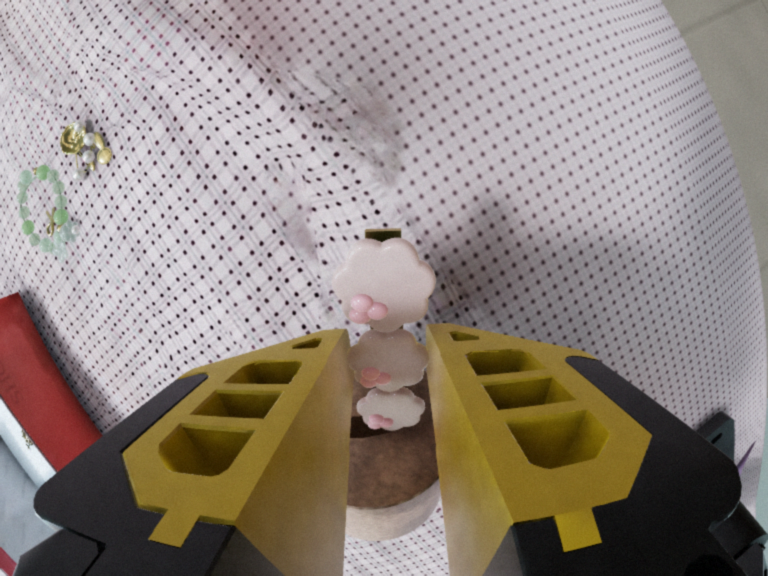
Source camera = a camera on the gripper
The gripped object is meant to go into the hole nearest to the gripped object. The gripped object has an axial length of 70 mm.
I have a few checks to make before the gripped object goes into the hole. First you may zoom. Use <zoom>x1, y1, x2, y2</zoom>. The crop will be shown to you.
<zoom>280, 270, 540, 530</zoom>
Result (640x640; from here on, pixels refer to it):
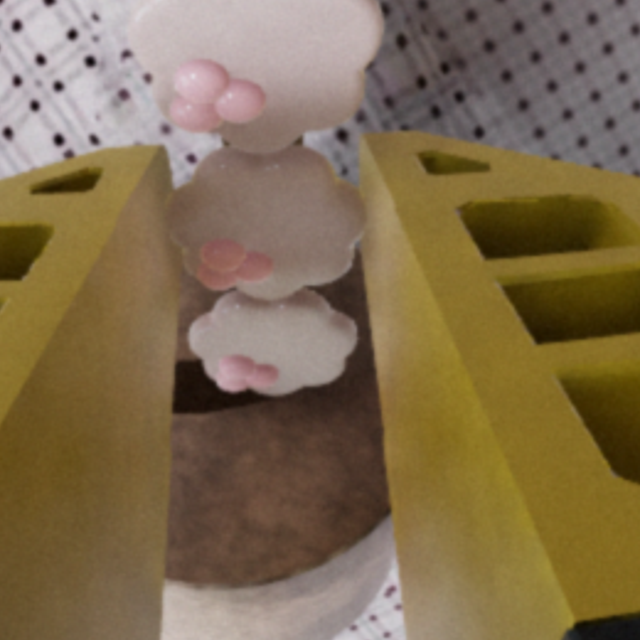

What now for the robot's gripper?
Move the gripped object 7 mm to the left and 4 mm away from the viewer. Then slide it straight in.

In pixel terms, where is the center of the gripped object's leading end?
(275, 388)

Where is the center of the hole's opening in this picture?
(217, 377)

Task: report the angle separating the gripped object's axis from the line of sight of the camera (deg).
27.1

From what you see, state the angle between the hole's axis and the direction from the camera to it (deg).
28.2

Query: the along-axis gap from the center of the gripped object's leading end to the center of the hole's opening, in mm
3

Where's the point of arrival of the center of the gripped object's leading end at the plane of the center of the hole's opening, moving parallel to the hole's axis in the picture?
(276, 398)

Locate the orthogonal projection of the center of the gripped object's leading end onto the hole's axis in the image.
(215, 367)
